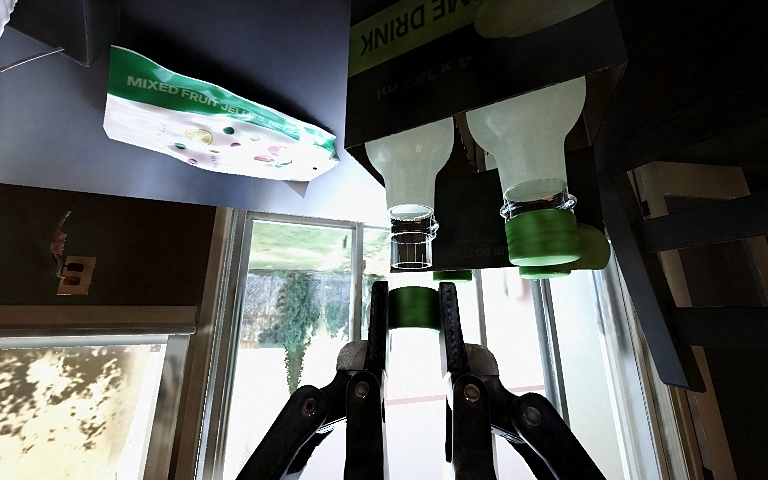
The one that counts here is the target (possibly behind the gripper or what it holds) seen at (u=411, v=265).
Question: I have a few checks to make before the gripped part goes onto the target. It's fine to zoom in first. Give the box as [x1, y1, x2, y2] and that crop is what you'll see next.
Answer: [350, 230, 460, 340]
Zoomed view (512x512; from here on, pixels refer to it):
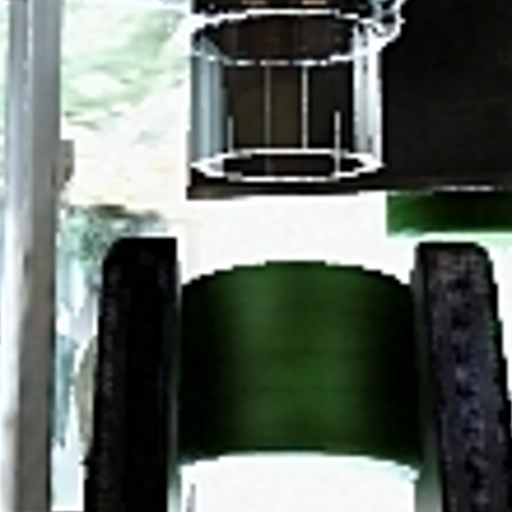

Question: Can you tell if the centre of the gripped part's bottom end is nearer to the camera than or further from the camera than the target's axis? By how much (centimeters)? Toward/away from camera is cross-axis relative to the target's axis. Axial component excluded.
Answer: Hard to tell from this view: somewhere between 0.50 cm nearer and 0.80 cm further. A closer look or another angle would help.

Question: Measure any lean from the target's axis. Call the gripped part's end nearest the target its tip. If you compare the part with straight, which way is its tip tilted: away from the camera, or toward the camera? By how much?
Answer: Away from the camera, 13.2 degrees

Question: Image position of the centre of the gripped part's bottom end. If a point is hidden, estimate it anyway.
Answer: [295, 297]

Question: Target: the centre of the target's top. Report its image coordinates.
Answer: [286, 166]

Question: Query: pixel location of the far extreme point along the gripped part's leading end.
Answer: [296, 332]

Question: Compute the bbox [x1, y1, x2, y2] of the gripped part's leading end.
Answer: [172, 257, 421, 332]

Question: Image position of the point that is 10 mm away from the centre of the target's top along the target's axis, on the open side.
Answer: [289, 262]

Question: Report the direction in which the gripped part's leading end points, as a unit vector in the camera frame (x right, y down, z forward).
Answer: [0.03, -0.88, 0.47]

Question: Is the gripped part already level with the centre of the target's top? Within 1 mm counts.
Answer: no

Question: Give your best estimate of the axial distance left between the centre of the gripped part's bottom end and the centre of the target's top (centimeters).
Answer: 1.36

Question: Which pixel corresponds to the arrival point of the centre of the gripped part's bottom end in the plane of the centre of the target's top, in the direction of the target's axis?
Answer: [292, 166]

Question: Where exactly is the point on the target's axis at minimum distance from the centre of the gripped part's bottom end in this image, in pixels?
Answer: [290, 297]

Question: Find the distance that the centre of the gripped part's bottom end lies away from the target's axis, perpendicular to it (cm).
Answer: 0.07
